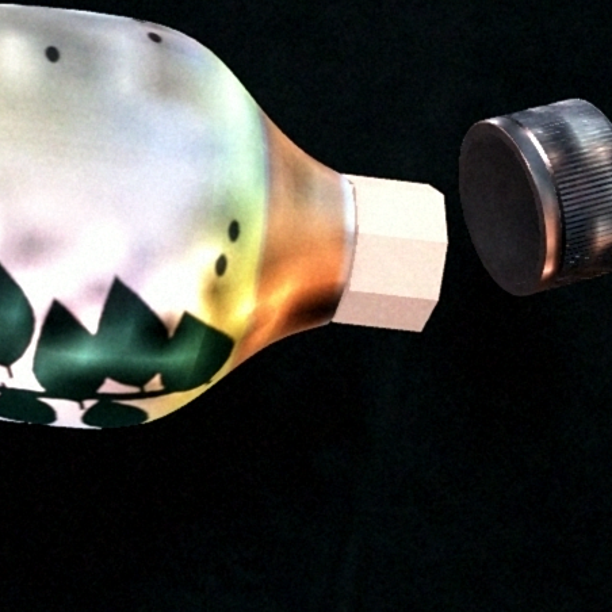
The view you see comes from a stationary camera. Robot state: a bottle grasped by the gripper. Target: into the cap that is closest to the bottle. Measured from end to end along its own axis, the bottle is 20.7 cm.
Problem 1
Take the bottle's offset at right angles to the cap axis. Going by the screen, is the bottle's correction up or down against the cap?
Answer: The correction is up on the screen.

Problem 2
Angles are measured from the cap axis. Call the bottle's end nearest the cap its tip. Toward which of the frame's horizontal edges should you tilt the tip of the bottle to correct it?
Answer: Toward the top edge

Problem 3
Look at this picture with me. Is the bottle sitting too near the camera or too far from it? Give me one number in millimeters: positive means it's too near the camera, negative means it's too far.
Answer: +6 mm

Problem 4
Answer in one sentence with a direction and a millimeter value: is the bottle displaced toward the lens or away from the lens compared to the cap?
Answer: It is displaced 6 mm toward the lens.

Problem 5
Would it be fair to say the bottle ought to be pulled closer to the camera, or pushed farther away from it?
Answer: pushed

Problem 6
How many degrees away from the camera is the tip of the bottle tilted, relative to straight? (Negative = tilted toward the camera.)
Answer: -7.1°

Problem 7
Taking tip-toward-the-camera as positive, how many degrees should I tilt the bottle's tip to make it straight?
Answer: -7.1 degrees
